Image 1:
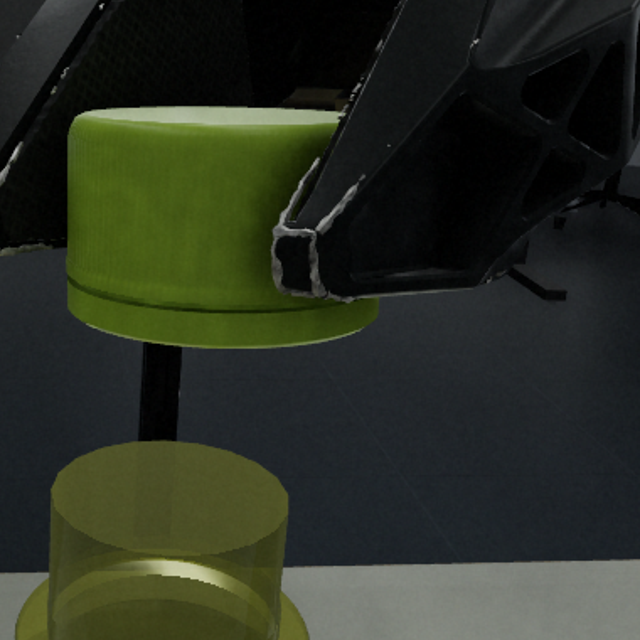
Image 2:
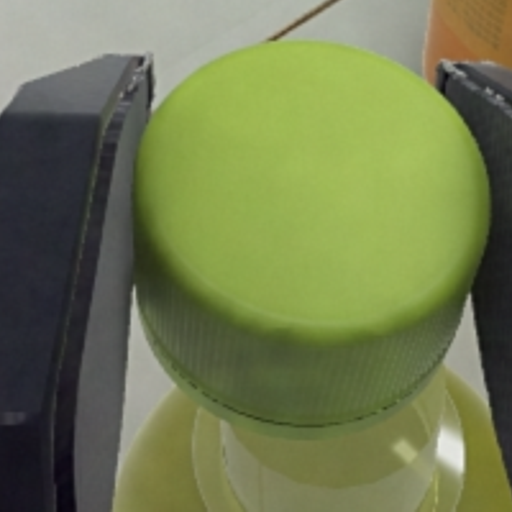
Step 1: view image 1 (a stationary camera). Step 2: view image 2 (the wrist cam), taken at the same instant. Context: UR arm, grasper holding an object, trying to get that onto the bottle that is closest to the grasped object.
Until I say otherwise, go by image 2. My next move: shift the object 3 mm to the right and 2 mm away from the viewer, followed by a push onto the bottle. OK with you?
Not yet. Tilt the object's rear end 5° to the left and 2° away from the viewer, pivoting on its lower end. Then make that move, and push it straight on.

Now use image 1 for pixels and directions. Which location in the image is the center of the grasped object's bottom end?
(222, 308)

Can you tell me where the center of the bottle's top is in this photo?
(170, 491)

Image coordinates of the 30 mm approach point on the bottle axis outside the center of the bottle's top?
(188, 204)

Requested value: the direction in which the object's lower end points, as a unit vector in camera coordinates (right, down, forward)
[-0.01, 0.97, 0.24]

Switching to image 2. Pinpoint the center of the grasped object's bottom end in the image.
(295, 281)

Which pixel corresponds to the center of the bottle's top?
(330, 372)

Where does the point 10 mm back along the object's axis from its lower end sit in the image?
(304, 222)

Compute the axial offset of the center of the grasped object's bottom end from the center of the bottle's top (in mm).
20

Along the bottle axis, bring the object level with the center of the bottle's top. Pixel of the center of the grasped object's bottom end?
(297, 386)

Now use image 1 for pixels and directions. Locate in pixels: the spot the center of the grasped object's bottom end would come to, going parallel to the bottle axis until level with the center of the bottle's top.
(207, 496)

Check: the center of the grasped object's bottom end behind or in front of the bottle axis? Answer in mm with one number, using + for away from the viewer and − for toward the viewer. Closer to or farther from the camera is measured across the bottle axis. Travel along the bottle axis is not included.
0

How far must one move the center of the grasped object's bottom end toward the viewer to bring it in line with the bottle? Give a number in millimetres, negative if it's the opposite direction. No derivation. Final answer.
0
